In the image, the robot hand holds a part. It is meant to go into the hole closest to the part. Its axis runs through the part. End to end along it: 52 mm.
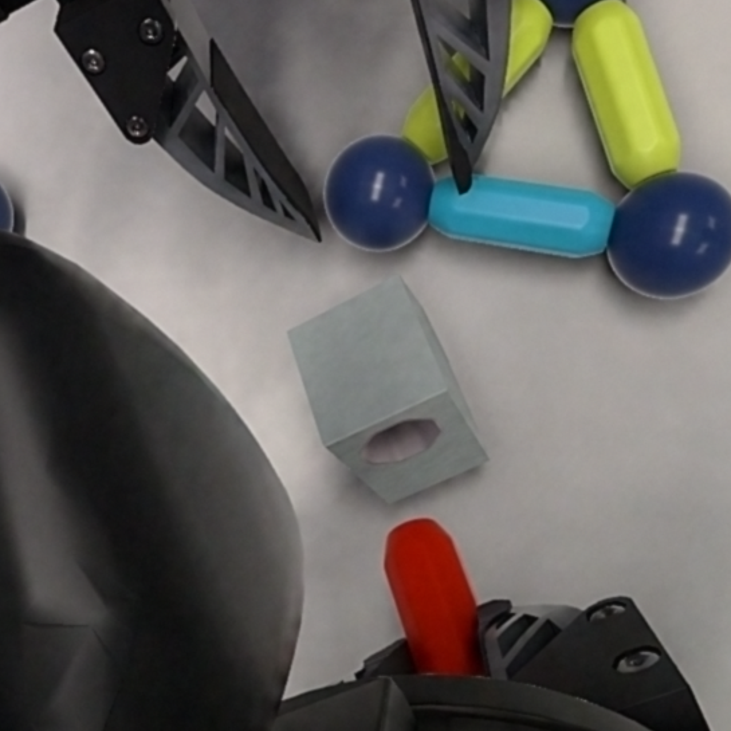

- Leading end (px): (411, 529)
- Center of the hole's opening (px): (401, 442)
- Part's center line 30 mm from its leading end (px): (451, 644)
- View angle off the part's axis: 68 deg
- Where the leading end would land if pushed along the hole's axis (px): (382, 451)
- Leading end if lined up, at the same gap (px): (431, 521)
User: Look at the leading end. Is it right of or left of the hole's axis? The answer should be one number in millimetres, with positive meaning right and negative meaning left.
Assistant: -6
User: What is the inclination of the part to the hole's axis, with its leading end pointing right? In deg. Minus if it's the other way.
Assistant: 0
